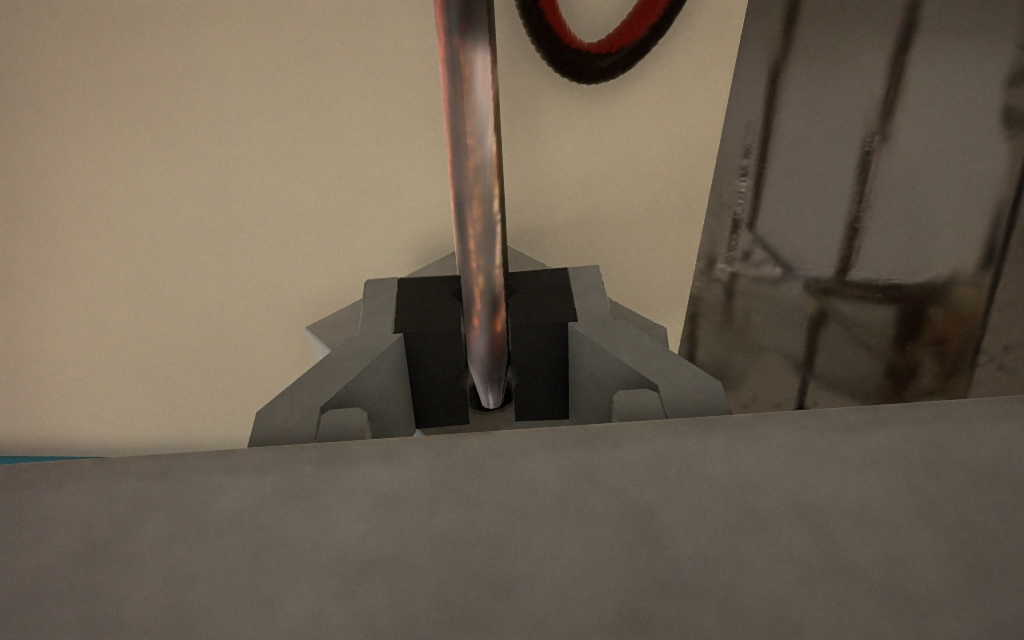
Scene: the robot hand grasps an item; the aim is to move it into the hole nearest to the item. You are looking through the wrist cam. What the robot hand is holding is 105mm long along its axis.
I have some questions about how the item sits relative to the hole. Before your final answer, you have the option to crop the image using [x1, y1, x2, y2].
[340, 250, 690, 600]
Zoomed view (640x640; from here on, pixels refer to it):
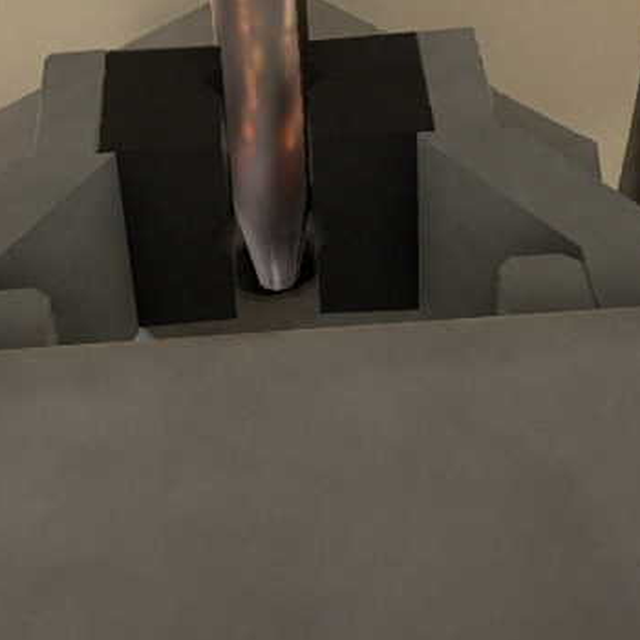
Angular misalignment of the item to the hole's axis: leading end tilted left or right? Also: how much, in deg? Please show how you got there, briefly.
Leading end at [278, 279]
20 mm back along its center line: [263, 82]
If it were straight, that would be at [228, 95]
The difference has a component of 37.3 px right
At about 11.84 px/mm, that's 37.3 / 11.84 = 3.2 mm
Its tail end leans asin(3.2 / 20) = 9° that way, so its leading end points left
Answer: 9° left
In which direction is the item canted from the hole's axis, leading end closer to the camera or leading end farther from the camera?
closer
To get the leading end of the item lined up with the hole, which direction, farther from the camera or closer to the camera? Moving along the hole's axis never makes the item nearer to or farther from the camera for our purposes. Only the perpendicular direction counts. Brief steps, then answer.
Leading end at [278, 279], hole at [275, 264]
Gap along the axis ≈ 5.4 mm
Pushed straight in, it lands at [291, 325]
Its miss has a component of 62.4 px closer to the camera
Scale that way ≈ 6.47 px/mm
Offset = 62.4 / 6.47 = 9.6 mm
Answer: farther
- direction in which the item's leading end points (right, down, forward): [0.05, 0.88, 0.47]
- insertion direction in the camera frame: [0.20, 0.82, 0.54]
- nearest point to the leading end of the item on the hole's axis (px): [263, 220]
